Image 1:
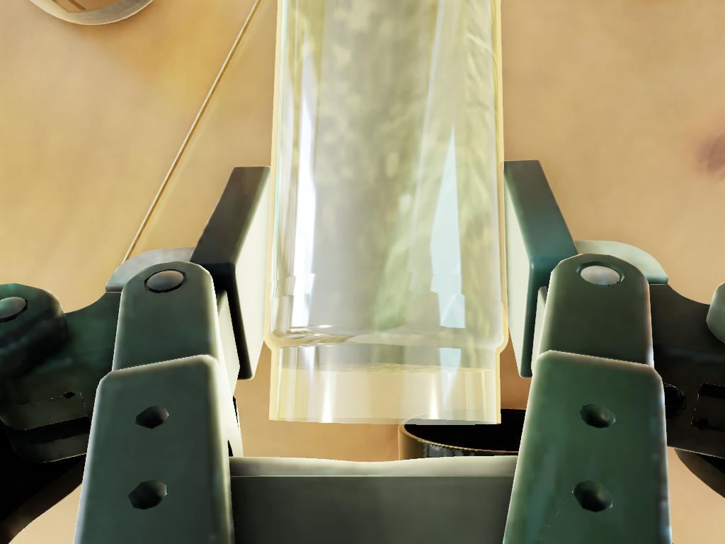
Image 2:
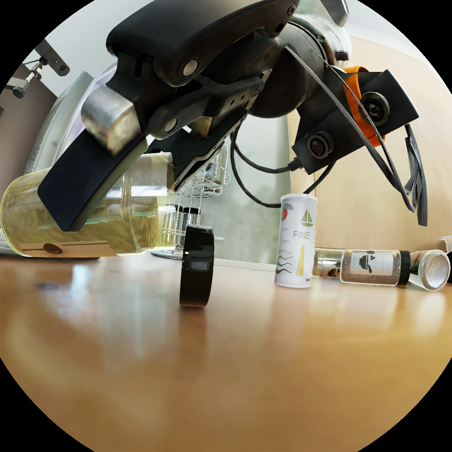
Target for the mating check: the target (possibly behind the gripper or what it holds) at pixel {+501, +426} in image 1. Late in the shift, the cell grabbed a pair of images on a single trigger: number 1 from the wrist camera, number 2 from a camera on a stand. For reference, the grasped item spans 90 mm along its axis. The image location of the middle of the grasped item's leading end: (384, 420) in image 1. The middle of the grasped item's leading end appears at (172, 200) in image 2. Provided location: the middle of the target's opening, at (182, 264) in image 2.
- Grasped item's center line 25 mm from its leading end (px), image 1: (385, 279)
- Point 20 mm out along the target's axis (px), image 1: (500, 332)
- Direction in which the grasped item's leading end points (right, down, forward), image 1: [-0.02, 0.98, -0.18]
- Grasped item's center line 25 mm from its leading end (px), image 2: (115, 205)
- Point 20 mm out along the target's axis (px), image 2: (146, 259)
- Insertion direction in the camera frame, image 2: [0.97, 0.12, 0.21]
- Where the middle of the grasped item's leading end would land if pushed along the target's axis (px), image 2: (188, 203)
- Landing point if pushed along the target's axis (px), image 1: (384, 461)
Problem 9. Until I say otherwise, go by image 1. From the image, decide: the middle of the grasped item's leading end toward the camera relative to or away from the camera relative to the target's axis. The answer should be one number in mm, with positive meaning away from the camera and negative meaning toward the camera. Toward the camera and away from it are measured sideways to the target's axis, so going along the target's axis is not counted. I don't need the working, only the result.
-30
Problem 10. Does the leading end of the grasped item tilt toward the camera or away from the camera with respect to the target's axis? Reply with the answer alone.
Toward
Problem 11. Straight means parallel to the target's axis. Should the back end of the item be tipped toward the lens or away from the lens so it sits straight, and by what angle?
Toward the lens, 10°
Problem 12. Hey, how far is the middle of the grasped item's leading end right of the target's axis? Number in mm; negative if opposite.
-22
